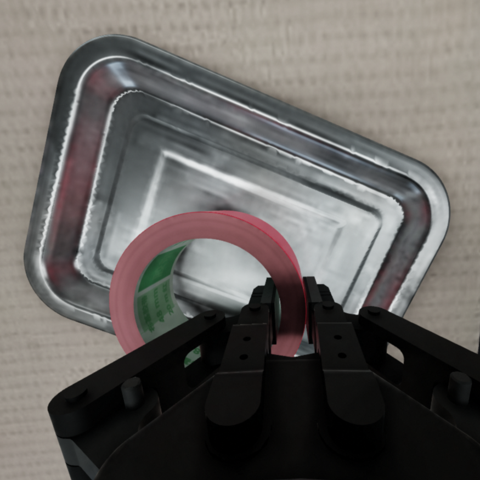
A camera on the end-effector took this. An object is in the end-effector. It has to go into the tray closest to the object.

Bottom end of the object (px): [227, 285]
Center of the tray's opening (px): [231, 245]
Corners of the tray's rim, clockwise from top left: [87, 40], [448, 195], [341, 401], [33, 291]
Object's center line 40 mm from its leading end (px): [210, 307]
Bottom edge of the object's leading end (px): [230, 353]
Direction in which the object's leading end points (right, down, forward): [0.02, -0.17, 0.99]
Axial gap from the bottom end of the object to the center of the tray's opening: 0.003 m
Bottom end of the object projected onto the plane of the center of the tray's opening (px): [228, 284]
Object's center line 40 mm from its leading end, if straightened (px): [211, 310]
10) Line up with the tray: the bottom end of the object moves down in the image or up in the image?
Up
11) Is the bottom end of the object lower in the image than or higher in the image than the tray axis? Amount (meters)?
Lower, 0.027 m
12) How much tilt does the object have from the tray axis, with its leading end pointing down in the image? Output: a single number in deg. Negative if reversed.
2
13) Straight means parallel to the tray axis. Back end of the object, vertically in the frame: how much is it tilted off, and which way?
2°, up
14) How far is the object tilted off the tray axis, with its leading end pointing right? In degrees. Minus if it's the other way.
1
